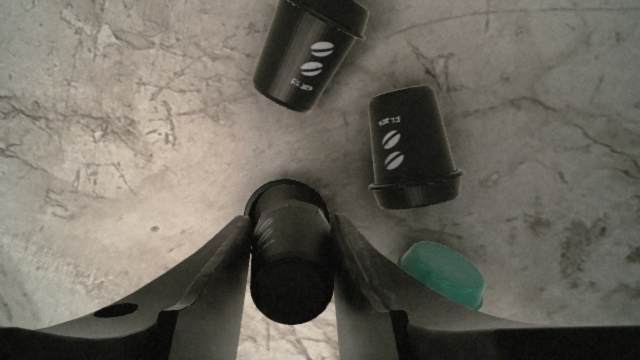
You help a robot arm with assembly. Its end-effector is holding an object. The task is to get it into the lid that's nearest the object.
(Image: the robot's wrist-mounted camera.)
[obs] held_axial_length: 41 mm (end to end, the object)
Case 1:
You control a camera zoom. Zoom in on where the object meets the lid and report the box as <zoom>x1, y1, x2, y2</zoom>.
<zoom>210, 160, 380, 330</zoom>
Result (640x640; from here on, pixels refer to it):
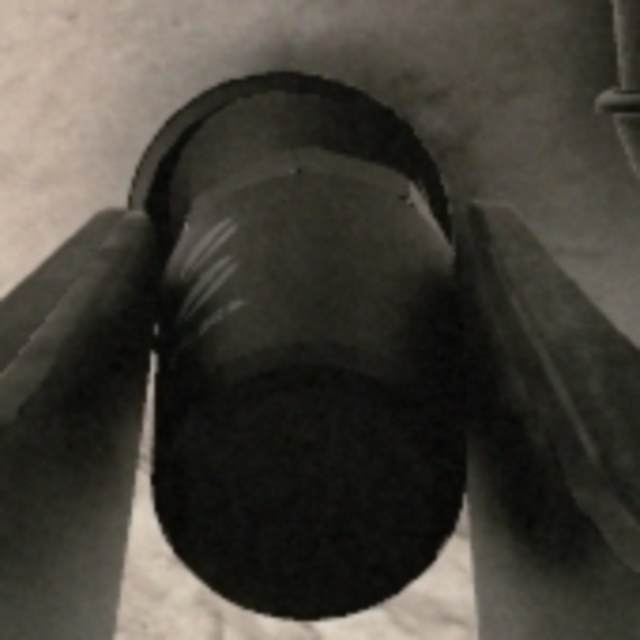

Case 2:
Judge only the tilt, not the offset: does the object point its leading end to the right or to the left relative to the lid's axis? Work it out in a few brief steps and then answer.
Leading end at x=313, y=281
30 mm back along its center line: x=310, y=428
If it were straight, that would be at x=278, y=401
The difference has a component of 38.8 px to the right
At about 11.59 px/mm, that's 38.8 / 11.59 = 3.3 mm
Its tail end leans asin(3.3 / 30) = 6° that way, so its leading end points to the left
So: Left

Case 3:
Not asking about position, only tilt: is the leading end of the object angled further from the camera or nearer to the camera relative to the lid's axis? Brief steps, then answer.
If it were straight, the object would be seen about 21° from end-on
It's seen about 25° from end-on
Its tail end leans 25 - 21 = 4° further from the camera, so its leading end points nearer to the camera
So: Nearer

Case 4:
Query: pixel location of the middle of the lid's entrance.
x=288, y=233

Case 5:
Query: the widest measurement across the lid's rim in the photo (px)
291

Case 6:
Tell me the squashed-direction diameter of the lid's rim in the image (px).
273

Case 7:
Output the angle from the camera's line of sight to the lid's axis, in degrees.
19

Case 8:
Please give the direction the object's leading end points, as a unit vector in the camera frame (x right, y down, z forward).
[-0.05, -0.30, 0.95]

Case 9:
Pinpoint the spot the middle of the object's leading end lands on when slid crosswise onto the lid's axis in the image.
x=276, y=264

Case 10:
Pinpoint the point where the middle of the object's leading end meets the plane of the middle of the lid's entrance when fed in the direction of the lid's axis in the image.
x=322, y=249
